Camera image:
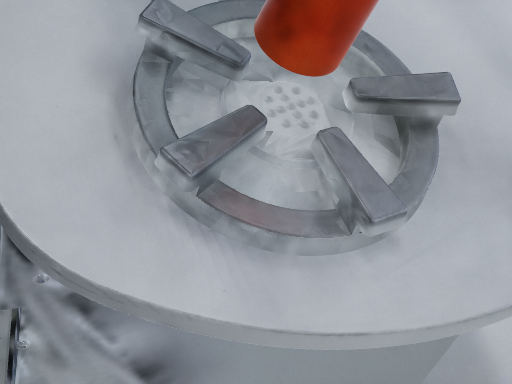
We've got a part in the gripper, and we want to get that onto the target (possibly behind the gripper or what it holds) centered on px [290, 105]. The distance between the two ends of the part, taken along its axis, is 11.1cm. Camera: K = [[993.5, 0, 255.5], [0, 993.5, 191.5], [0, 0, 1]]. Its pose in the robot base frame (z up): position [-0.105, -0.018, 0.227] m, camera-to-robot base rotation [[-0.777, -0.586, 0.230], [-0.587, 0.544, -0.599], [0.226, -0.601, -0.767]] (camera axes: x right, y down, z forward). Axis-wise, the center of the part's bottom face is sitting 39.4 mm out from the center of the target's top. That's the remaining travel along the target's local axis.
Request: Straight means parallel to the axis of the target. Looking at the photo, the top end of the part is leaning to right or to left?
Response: right
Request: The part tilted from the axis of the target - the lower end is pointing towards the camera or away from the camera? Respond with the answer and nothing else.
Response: towards
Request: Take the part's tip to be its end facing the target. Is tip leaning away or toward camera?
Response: toward
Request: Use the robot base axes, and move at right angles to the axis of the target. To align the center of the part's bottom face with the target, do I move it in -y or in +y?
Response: -y
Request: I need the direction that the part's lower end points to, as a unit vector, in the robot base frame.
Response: [0.08, 0.12, -0.99]
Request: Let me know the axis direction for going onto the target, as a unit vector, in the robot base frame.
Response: [0.00, 0.00, -1.00]
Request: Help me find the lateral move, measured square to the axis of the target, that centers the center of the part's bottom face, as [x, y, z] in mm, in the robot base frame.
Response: [-2.8, -9.7, 0.0]
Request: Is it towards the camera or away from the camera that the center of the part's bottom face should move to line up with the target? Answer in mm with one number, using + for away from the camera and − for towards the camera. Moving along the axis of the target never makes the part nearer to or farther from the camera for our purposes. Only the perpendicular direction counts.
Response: 8.0
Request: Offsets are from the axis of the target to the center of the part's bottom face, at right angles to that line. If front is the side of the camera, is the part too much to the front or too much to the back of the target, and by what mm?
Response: Too much to the front, 8.0 mm.
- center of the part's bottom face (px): x=296, y=44
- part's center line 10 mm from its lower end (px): x=307, y=24
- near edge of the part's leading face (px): x=286, y=71
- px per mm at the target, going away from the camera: 1.7
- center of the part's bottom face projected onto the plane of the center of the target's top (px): x=271, y=113
